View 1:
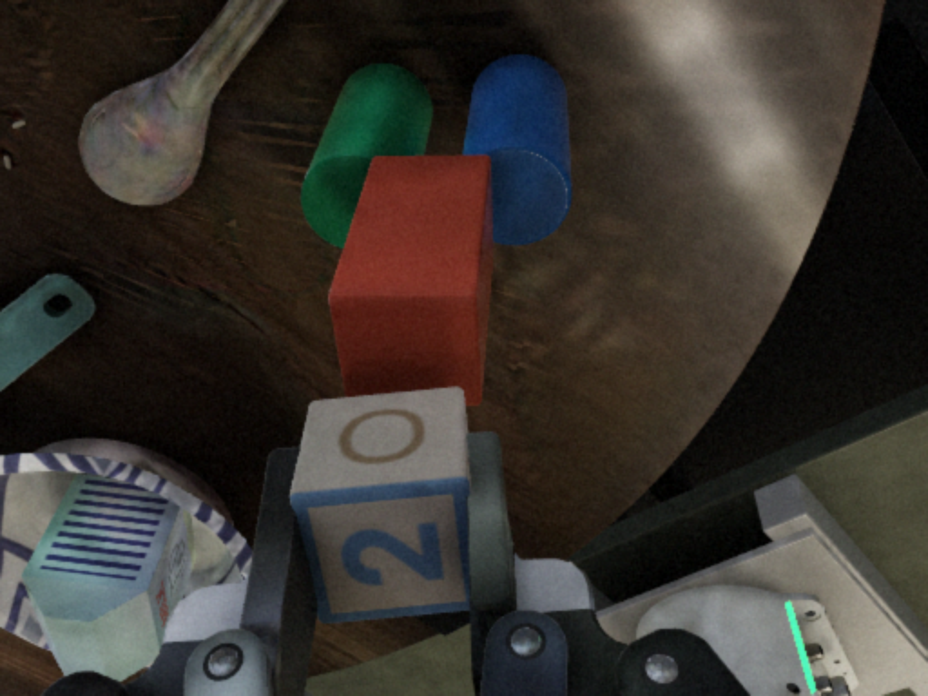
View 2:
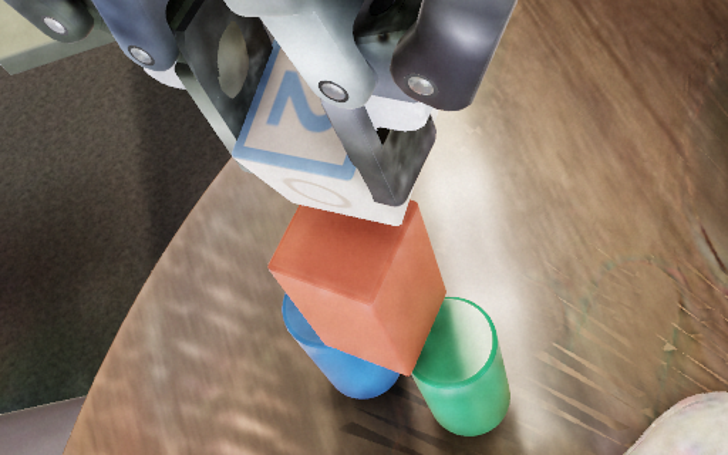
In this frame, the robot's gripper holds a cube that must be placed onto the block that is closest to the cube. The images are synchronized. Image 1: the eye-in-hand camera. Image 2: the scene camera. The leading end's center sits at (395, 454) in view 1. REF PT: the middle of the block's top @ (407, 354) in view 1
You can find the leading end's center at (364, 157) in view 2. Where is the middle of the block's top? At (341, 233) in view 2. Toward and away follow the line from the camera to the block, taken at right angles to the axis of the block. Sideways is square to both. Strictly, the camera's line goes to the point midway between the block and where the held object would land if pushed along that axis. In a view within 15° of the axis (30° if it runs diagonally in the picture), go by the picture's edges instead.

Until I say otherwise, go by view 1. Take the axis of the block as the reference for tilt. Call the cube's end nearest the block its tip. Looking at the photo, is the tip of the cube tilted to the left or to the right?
To the left.

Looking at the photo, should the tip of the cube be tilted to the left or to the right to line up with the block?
To the right.

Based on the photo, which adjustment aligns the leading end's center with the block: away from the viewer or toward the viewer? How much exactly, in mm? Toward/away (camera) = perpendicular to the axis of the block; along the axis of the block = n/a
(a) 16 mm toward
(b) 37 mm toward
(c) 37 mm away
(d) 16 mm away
a

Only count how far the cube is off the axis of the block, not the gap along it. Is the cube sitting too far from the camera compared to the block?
Yes

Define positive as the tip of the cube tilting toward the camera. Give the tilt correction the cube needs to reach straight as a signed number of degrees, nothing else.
11.5

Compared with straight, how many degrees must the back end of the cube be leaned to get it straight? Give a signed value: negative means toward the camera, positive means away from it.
+11.5°

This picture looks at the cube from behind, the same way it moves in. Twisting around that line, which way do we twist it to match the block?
Clockwise.

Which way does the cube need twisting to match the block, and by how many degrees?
Clockwise, 2.9°

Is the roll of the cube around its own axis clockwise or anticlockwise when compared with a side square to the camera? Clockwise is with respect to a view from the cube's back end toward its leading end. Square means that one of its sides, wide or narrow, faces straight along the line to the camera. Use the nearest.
anticlockwise

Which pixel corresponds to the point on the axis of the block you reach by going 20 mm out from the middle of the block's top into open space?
(394, 422)

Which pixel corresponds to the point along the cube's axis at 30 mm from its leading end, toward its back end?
(390, 554)

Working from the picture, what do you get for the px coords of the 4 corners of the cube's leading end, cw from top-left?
(308, 398), (463, 383), (476, 505), (333, 519)

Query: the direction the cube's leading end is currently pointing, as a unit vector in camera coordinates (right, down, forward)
[-0.04, -0.48, 0.88]

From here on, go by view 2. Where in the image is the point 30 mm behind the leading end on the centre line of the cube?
(311, 102)

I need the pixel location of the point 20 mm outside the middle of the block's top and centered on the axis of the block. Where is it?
(321, 195)

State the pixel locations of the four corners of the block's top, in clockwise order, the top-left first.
(315, 168), (419, 200), (370, 305), (264, 267)

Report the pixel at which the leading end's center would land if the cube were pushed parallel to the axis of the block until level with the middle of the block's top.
(375, 183)

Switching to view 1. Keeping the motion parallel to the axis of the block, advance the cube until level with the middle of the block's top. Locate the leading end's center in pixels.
(403, 410)
